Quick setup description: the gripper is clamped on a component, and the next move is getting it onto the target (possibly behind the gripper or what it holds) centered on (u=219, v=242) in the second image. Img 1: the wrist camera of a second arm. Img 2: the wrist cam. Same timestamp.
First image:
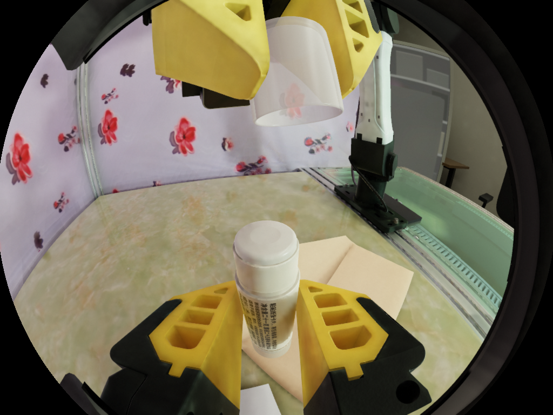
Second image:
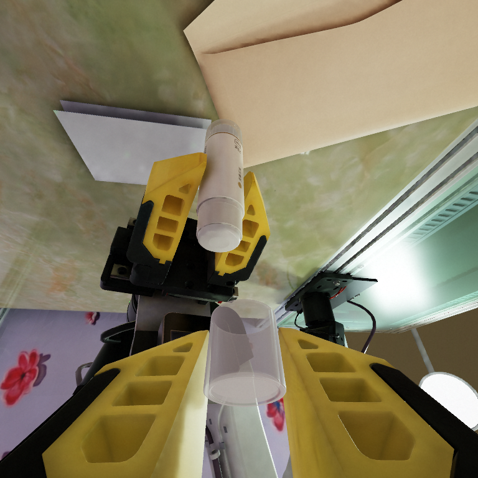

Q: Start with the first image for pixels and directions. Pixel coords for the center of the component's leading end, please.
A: (298, 117)
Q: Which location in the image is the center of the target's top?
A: (265, 234)
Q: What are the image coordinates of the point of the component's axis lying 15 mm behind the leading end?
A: (290, 70)
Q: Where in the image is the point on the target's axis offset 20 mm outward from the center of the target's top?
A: (264, 175)
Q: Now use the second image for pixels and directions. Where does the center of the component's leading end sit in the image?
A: (243, 318)
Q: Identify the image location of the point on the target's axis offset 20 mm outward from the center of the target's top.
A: (218, 281)
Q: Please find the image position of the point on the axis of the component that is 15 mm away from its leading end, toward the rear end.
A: (244, 356)
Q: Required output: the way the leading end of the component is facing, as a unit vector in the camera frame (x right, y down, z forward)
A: [0.00, -0.63, 0.78]
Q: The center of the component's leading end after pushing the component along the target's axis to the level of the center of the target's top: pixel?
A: (240, 243)
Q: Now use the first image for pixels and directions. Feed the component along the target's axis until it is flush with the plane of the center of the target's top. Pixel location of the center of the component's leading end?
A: (293, 227)
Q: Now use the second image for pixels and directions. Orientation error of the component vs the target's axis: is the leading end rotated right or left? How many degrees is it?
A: 2° right
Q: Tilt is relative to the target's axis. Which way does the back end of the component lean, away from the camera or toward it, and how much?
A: Toward the camera, 16 degrees.
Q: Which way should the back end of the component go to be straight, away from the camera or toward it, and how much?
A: Away from the camera, 16 degrees.
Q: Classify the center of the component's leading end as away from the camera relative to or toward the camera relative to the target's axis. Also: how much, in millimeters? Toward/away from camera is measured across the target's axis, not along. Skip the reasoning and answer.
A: 0.4 mm away
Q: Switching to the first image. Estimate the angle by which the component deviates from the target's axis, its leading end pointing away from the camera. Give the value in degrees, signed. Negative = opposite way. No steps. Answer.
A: -14
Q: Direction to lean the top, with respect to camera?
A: Toward the camera.
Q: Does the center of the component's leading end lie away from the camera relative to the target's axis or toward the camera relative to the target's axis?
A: Away
